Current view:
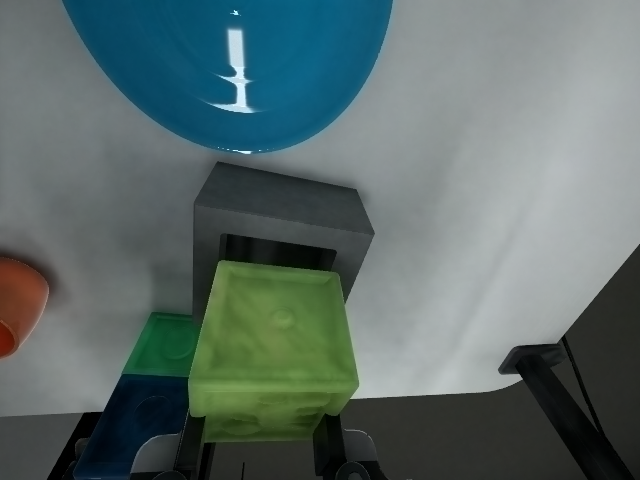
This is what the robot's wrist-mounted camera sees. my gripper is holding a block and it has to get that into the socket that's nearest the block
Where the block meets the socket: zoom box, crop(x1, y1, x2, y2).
crop(80, 150, 360, 430)
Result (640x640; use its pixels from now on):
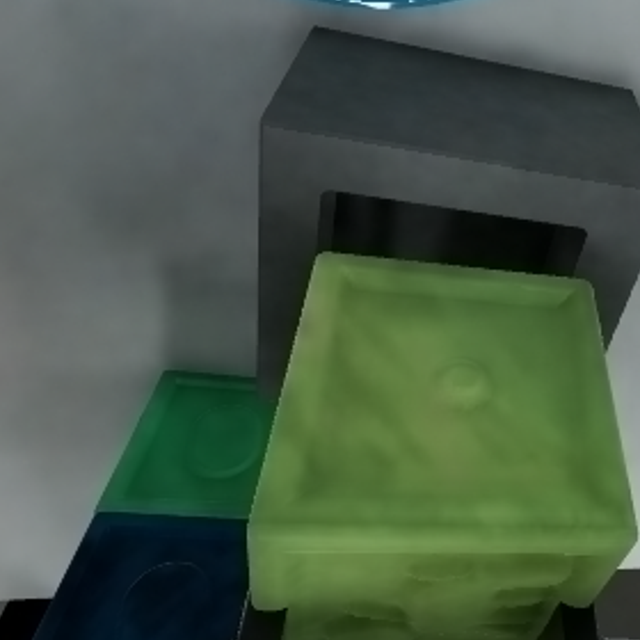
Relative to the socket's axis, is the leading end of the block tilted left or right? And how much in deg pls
1° left
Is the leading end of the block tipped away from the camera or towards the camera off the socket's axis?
Towards
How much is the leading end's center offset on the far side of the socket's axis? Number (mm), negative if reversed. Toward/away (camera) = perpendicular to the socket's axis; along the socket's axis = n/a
+3
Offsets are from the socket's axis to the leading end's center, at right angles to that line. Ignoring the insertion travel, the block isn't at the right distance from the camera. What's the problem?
It's too far from the camera.
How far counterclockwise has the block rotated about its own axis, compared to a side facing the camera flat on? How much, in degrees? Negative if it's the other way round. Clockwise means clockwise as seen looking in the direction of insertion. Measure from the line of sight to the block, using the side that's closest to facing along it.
-7
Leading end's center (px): (441, 347)
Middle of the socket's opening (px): (439, 306)
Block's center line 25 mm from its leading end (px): (436, 451)
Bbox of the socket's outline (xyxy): [306, 187, 589, 396]
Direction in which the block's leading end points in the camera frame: [-0.09, -0.65, 0.76]
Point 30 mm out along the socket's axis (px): (431, 413)
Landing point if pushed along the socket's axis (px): (443, 315)
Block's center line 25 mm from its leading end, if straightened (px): (434, 444)
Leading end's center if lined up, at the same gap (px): (437, 337)
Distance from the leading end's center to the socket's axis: 3 mm
